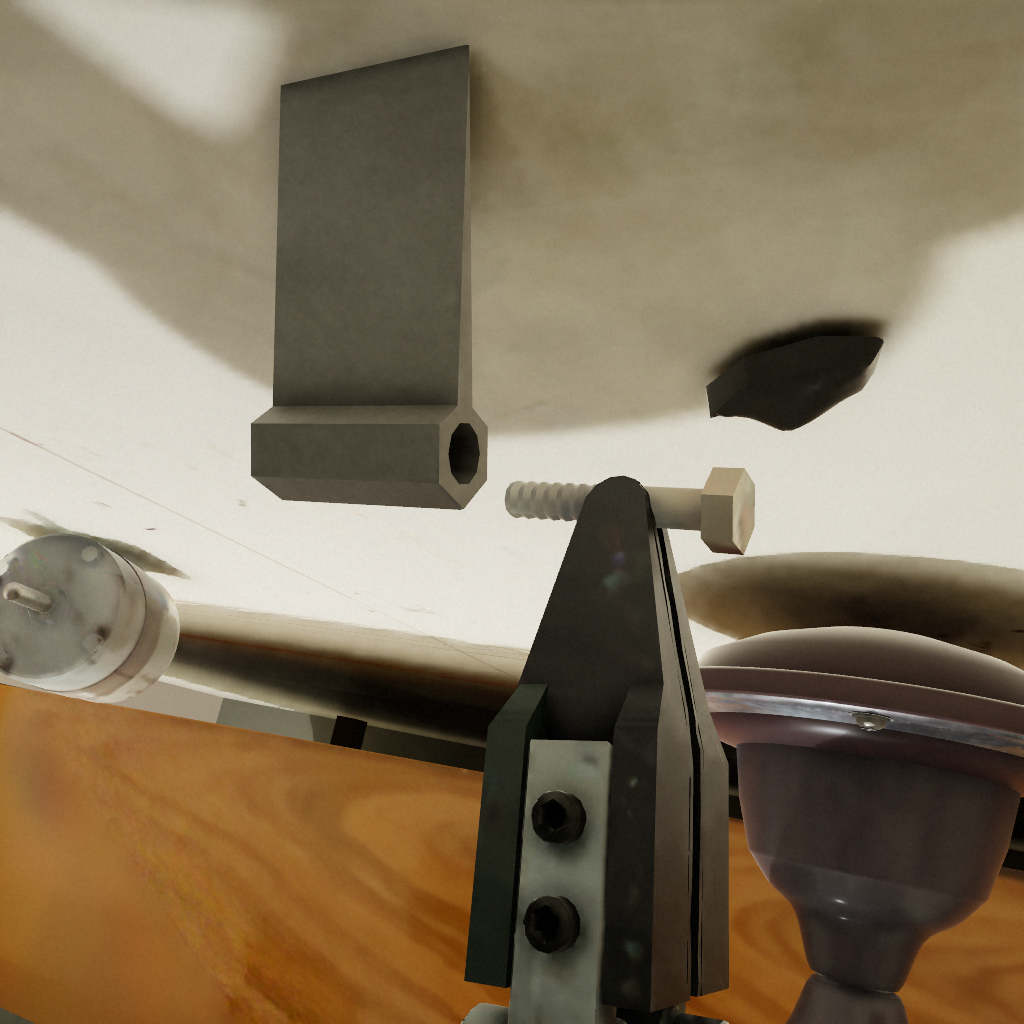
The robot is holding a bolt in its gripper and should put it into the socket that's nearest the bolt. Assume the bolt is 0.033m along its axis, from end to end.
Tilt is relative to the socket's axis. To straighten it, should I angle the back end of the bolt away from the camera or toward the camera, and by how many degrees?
Away from the camera, 4 degrees

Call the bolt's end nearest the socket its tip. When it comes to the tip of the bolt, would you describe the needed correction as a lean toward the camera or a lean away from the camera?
Toward

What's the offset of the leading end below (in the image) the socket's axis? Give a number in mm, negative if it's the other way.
+6.3

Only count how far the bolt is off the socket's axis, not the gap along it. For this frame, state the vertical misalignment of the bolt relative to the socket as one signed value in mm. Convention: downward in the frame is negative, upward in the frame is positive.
-6.3 mm

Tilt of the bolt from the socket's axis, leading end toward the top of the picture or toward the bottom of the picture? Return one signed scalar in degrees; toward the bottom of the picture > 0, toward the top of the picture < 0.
0
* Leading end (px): [513, 498]
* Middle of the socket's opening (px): [464, 453]
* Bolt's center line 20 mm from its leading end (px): [643, 506]
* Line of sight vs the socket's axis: 60 degrees
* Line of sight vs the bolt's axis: 60 degrees
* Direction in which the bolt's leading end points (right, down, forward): [-0.86, -0.06, 0.51]
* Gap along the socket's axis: 8.3 mm
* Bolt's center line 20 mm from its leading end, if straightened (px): [646, 505]
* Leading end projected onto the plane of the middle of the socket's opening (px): [463, 496]
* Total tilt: 4 degrees
